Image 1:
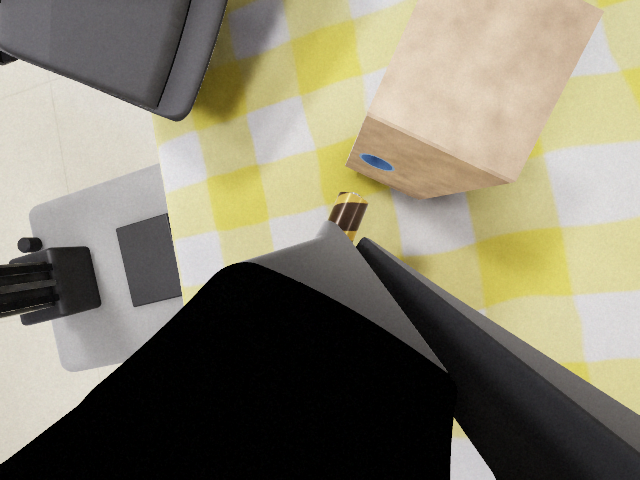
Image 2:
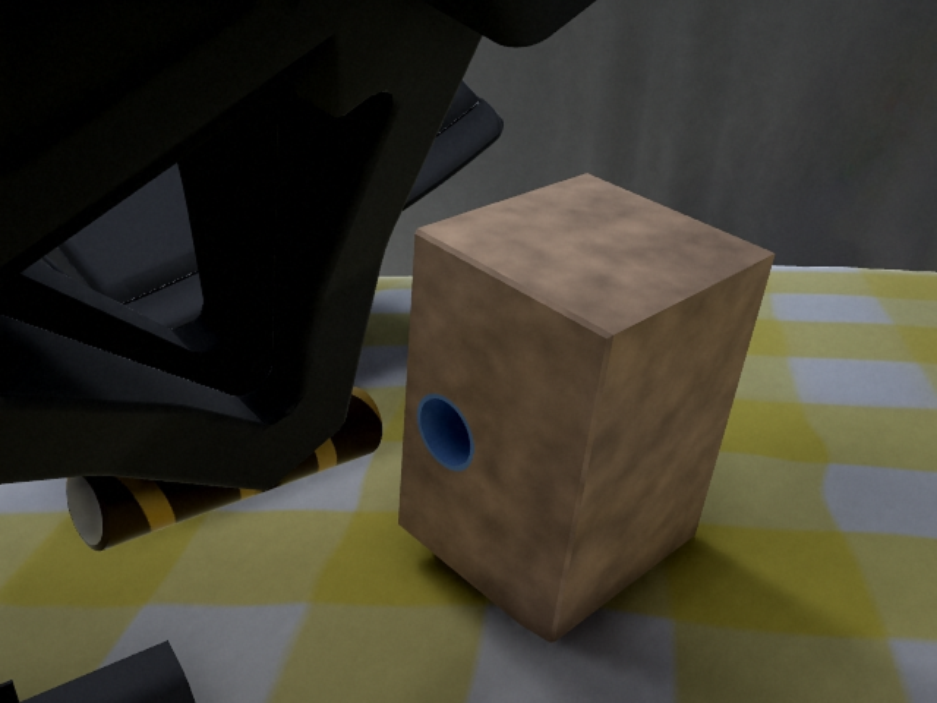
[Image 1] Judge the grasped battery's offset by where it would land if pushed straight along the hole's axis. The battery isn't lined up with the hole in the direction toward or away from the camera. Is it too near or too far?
Too near
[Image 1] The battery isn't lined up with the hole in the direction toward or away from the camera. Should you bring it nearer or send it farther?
Farther
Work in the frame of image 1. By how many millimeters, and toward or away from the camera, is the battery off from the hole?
8.0 mm toward the camera.
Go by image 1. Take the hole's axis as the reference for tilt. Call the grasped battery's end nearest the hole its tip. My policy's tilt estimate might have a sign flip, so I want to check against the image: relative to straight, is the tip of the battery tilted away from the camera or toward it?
The tip is tilted away from the camera.
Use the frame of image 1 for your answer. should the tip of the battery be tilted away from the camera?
no
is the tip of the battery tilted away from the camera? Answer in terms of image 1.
yes
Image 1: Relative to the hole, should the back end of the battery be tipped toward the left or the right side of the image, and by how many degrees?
Toward the left side, 2 degrees
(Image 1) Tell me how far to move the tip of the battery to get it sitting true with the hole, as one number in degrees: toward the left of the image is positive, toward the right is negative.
-2°
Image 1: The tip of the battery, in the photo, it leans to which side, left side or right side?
left
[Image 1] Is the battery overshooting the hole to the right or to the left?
left
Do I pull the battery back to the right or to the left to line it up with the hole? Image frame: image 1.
right
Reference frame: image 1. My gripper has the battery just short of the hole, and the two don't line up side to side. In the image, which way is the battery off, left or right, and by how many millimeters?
Left, 2.0 mm
